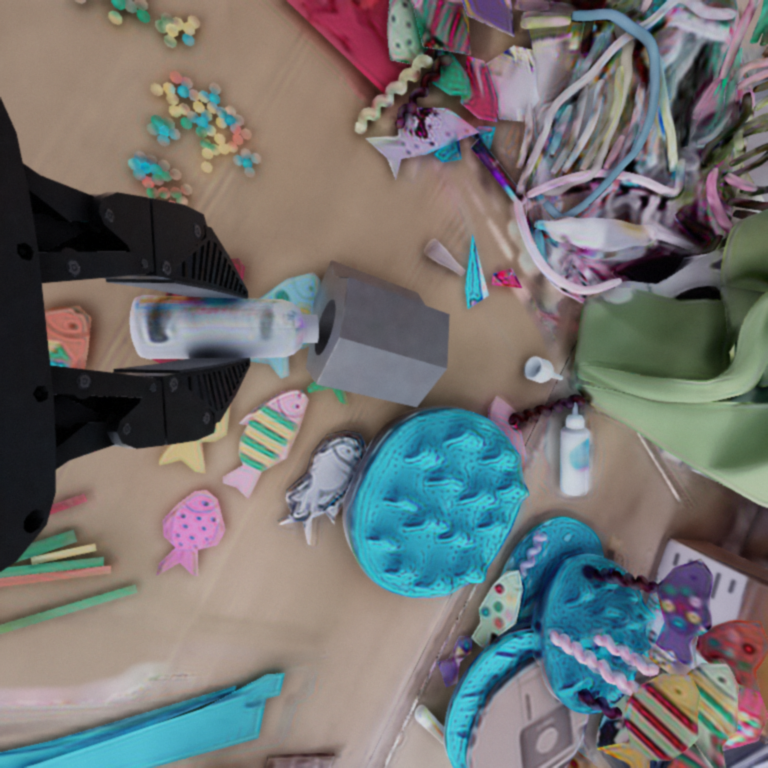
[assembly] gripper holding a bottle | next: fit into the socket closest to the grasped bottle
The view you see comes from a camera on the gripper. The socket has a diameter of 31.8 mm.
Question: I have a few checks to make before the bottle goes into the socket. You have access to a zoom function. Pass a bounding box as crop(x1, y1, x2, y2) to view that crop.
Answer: crop(70, 210, 360, 500)
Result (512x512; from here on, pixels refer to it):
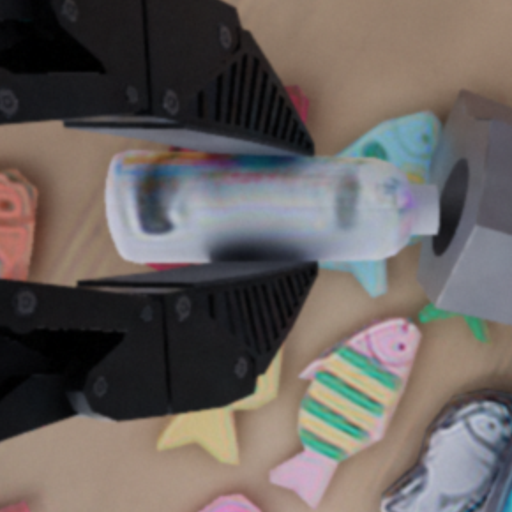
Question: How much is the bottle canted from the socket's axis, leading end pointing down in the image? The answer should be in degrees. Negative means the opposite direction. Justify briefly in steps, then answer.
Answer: Leading end at (435, 209)
50 mm back along its center line: (263, 208)
If it were straight, that would be at (267, 160)
The difference has a component of 47.7 px down in the image
At about 3.48 px/mm, that's 47.7 / 3.48 = 13.7 mm
Its rear end leans asin(13.7 / 50) = 16° that way, so its leading end points up in the image
Answer: -16
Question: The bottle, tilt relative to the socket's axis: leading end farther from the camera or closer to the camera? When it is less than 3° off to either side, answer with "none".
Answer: Closer
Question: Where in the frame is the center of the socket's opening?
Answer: (449, 207)
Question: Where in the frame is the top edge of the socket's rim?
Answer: (463, 157)
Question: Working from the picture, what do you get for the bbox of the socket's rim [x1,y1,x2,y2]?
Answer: [432, 157, 468, 256]
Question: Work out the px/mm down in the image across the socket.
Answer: 3.2
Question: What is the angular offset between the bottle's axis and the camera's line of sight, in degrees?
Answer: 82°
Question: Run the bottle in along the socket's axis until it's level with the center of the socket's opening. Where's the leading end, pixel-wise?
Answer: (446, 212)
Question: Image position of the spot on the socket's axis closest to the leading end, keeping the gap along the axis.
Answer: (439, 204)
